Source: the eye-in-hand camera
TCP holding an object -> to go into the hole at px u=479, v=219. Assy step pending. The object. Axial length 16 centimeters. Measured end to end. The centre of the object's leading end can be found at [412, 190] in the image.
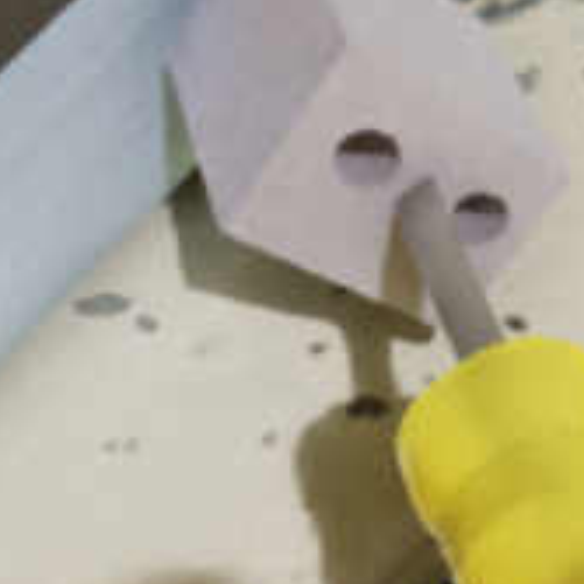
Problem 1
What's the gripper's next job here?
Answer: Move the object 6.3 mm right and 8.6 mm away from the camera. Then slide it straight in.
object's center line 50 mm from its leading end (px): [522, 444]
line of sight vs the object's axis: 34°
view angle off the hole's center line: 37°

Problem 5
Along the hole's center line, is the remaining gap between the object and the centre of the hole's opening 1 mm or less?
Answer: yes
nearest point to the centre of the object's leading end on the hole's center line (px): [479, 221]
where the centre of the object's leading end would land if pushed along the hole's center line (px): [411, 188]
